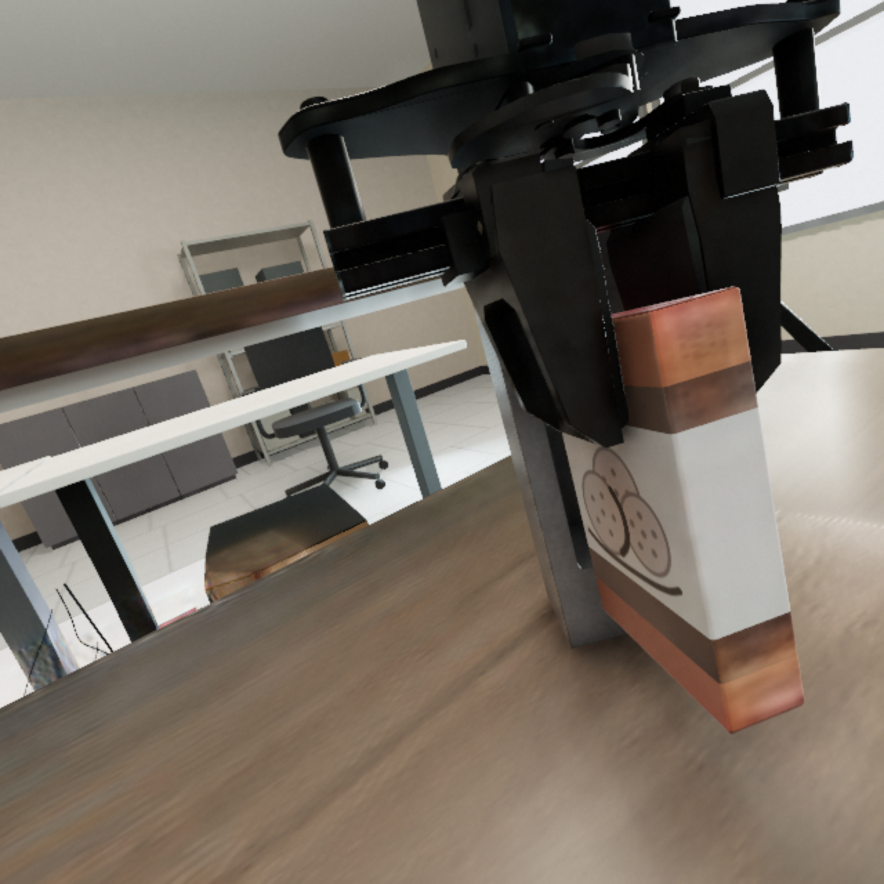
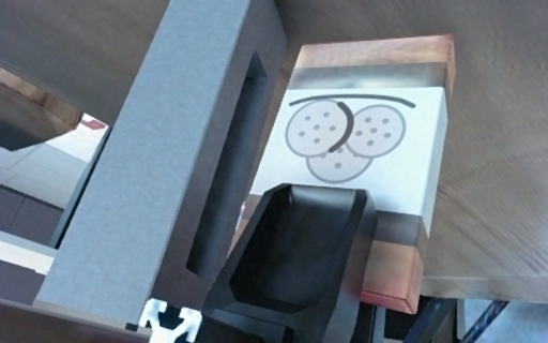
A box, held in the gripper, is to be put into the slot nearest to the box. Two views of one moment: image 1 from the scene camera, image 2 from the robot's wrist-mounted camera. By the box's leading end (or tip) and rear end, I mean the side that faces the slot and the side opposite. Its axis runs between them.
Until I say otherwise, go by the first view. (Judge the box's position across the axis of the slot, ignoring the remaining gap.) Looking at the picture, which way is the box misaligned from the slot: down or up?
Down
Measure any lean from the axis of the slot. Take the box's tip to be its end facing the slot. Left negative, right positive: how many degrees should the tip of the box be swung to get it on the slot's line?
7°
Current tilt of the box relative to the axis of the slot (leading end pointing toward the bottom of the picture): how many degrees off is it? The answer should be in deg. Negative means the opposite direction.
+6
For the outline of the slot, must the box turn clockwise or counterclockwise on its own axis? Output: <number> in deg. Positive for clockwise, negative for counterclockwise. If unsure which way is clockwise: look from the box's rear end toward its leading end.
-1
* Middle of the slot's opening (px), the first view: (580, 445)
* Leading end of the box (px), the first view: (600, 472)
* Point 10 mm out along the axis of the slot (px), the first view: (592, 455)
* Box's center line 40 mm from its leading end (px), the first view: (708, 517)
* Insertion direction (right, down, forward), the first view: [-0.04, -0.25, 0.97]
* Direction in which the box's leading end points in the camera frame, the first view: [-0.16, -0.14, 0.98]
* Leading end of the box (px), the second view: (278, 151)
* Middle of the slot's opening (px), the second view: (233, 157)
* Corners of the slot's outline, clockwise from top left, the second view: (254, 46), (268, 78), (209, 282), (184, 268)
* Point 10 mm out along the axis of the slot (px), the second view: (262, 159)
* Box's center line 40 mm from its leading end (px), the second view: (410, 159)
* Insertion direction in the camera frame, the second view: [-0.94, -0.08, 0.34]
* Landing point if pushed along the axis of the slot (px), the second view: (236, 148)
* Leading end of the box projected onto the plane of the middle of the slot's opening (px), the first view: (582, 456)
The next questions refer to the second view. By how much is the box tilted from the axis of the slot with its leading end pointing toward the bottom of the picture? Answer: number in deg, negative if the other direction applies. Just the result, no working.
0
